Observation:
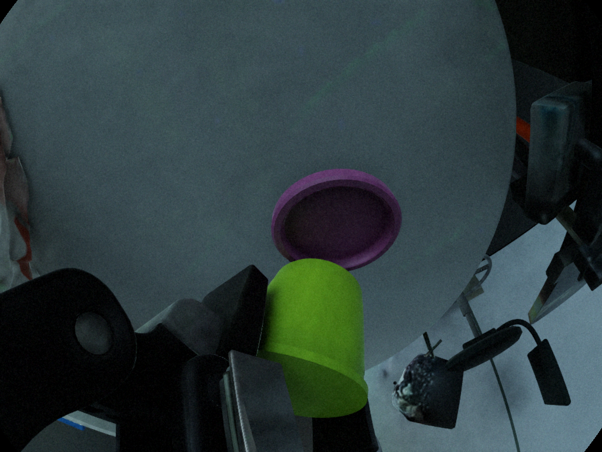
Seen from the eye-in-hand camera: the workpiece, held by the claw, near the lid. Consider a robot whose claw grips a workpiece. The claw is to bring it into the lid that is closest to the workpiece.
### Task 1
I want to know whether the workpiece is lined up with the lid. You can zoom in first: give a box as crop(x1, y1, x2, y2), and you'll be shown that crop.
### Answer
crop(180, 112, 520, 452)
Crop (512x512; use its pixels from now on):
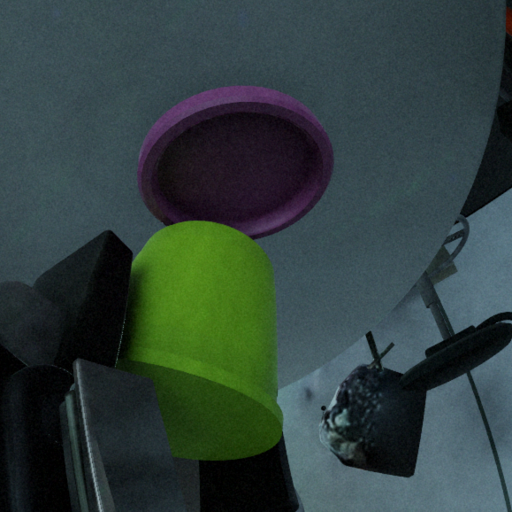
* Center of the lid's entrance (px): [240, 183]
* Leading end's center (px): [207, 271]
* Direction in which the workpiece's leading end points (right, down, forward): [0.20, -0.47, 0.86]
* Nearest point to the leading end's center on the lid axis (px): [247, 207]
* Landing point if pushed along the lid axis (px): [204, 248]
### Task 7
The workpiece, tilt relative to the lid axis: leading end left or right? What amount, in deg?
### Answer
Right, 13°
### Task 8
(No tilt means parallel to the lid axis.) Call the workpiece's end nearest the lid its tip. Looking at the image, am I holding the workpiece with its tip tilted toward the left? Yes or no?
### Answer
No
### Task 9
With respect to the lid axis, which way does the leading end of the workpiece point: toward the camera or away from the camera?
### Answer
Away
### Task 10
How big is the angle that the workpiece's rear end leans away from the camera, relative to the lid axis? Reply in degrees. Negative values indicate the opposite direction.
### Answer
-16
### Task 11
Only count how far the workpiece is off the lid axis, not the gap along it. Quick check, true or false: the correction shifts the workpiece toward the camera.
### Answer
True
